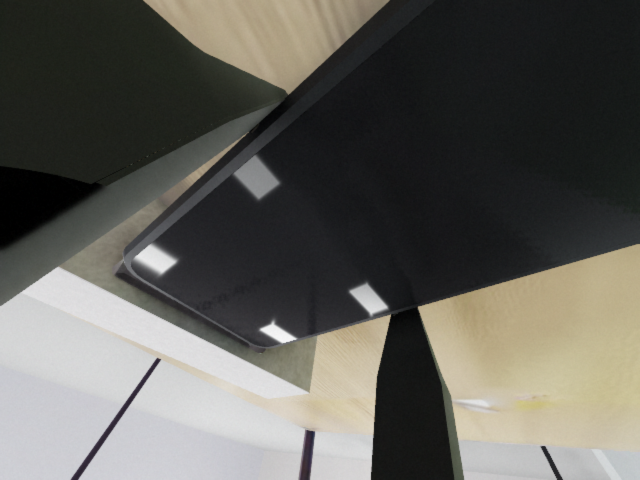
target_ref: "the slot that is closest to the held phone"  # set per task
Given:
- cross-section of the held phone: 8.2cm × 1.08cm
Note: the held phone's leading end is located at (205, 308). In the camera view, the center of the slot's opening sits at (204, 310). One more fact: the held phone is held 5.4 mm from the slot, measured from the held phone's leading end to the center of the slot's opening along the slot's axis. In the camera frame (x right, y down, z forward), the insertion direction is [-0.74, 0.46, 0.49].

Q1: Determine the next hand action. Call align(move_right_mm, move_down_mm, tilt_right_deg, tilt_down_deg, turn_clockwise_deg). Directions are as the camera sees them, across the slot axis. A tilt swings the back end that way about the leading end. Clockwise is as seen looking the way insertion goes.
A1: align(1.6, -1.0, -7, 2, 2)
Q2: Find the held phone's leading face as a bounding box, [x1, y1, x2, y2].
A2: [125, 256, 259, 347]
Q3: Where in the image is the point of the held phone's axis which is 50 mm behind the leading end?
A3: (281, 271)
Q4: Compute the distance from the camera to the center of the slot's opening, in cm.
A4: 12.4 cm
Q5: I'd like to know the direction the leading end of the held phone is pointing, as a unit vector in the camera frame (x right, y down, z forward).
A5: [-0.82, 0.42, 0.40]
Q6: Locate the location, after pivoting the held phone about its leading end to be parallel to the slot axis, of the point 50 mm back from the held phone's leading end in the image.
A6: (268, 267)
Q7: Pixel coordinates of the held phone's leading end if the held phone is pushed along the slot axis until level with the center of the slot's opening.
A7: (200, 311)
